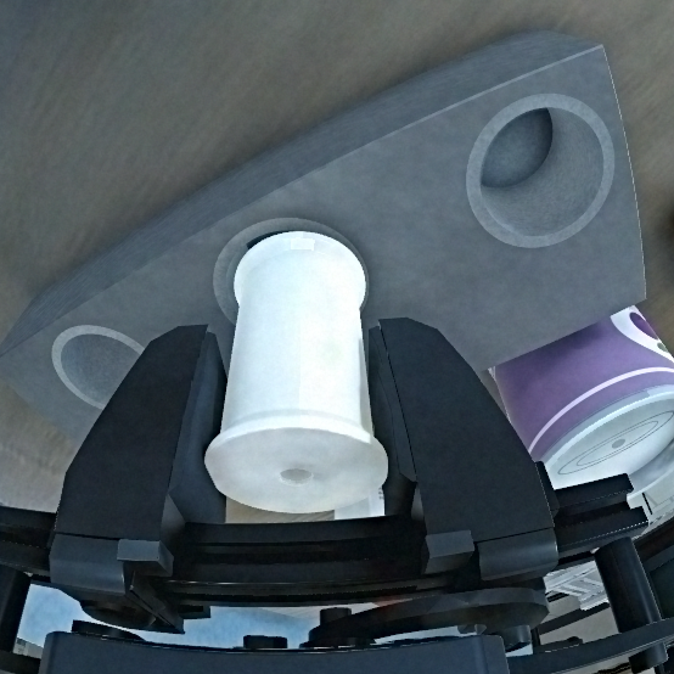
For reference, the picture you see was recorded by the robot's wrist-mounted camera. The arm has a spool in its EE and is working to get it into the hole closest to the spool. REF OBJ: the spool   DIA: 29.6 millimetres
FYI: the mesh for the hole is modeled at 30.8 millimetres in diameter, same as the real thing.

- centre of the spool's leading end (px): (299, 285)
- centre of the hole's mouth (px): (290, 288)
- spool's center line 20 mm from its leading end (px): (298, 350)
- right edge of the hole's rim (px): (355, 293)
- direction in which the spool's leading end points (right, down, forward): [-0.02, -0.65, 0.76]
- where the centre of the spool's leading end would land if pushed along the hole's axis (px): (300, 278)

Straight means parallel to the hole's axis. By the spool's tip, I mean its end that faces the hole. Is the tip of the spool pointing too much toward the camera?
Yes

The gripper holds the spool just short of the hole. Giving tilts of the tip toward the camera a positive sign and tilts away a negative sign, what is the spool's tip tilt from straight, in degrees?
+5°

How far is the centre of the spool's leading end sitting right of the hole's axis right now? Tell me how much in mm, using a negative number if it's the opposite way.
2

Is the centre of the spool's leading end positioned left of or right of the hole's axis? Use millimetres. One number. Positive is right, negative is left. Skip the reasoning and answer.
2

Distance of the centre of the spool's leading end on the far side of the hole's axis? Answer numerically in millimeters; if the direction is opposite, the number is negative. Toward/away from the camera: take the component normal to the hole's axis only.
-3

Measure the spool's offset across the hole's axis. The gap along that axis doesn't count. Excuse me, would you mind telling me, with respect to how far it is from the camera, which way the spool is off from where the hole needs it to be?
Too near the camera

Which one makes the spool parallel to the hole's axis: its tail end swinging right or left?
left
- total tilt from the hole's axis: 5°
